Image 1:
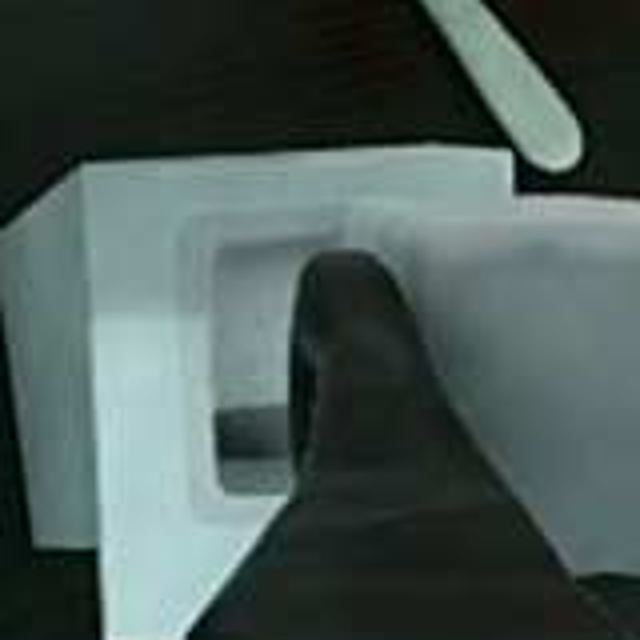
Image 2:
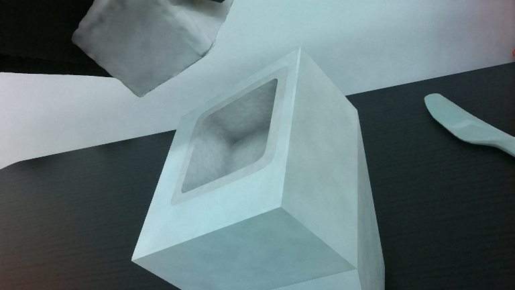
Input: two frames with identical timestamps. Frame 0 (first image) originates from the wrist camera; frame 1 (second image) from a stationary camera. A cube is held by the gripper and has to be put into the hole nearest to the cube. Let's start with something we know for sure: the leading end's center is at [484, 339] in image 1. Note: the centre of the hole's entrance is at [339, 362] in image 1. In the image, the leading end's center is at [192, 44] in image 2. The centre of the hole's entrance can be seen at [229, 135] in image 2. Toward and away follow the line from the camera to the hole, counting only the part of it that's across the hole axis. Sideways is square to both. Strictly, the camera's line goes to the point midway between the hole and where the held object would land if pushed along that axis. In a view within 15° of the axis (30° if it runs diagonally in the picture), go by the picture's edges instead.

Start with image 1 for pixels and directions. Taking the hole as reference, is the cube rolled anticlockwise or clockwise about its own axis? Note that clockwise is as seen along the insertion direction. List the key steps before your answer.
Across its leading end, its midline runs from [482, 195] to [486, 486]
Matched to the hole, that would run from [473, 195] to [494, 486]
So it's rolled about 3° clockwise
Answer: Clockwise

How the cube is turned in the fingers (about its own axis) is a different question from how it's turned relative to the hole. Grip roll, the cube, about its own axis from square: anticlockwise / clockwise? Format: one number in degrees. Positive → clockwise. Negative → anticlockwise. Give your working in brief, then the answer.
Across its leading end, its midline runs from [482, 195] to [486, 486]
Square in the fingers, that would run from [478, 195] to [489, 486]
So it's rolled about 1° clockwise
Answer: 1

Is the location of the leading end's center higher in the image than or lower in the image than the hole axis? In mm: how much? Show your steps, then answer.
Leading end at [484, 339], hole at [339, 362]
Gap along the axis ≈ 29.5 mm
Pushed straight in, it lands at [409, 298]
Its miss has a component of 64.0 px toward the top of the picture
Scale that way ≈ 7.2 px/mm
Offset = 64.0 / 7.2 = 8.9 mm
Answer: 8.9 mm higher

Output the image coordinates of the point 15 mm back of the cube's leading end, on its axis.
[534, 367]

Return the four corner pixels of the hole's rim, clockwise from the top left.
[201, 239], [460, 226], [479, 487], [216, 501]

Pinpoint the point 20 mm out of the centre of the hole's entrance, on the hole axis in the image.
[376, 398]

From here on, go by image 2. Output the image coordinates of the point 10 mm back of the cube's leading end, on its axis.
[167, 20]

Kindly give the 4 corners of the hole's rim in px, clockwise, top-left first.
[202, 118], [278, 75], [264, 158], [178, 196]

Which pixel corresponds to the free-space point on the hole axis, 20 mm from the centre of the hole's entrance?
[185, 97]

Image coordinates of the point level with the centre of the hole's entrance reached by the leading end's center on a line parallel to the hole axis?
[256, 105]
